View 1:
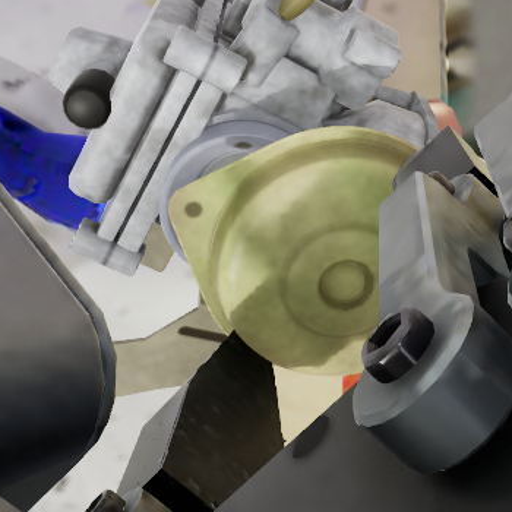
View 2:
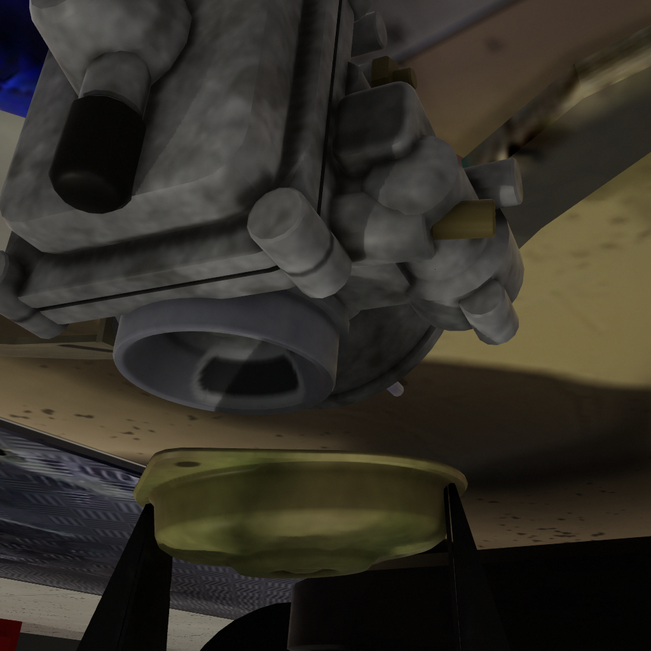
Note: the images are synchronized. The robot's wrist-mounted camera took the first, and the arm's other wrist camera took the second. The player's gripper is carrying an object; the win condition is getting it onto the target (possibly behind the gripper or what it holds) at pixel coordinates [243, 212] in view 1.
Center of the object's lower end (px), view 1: (335, 255)
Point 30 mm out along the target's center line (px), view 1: (236, 289)
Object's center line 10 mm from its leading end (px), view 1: (344, 280)
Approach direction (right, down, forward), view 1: [-0.06, -0.45, 0.89]
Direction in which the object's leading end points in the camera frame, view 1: [-0.18, -0.41, 0.89]
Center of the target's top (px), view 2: (224, 377)
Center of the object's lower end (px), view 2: (301, 492)
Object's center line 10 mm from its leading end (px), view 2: (303, 557)
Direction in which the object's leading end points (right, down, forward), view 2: [-0.04, -0.91, 0.41]
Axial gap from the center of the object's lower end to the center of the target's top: 13.7 mm
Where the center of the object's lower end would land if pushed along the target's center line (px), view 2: (309, 411)
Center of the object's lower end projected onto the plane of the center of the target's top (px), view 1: (331, 223)
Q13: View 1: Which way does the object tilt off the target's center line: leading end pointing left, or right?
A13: Left
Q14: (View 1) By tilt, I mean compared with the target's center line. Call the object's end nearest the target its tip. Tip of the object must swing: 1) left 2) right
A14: 2
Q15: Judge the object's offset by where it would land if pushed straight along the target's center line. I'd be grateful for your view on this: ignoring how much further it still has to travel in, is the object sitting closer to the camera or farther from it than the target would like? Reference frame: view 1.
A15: farther
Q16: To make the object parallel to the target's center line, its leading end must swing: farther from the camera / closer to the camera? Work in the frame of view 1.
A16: Closer
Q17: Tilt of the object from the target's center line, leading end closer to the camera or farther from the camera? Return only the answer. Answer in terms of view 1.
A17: Farther
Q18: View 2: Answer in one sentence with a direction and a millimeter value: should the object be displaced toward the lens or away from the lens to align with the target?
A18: It should be displaced 11.2 mm toward the lens.
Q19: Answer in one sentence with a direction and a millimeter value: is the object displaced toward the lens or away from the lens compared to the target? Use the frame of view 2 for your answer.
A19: It is displaced 11.2 mm away from the lens.
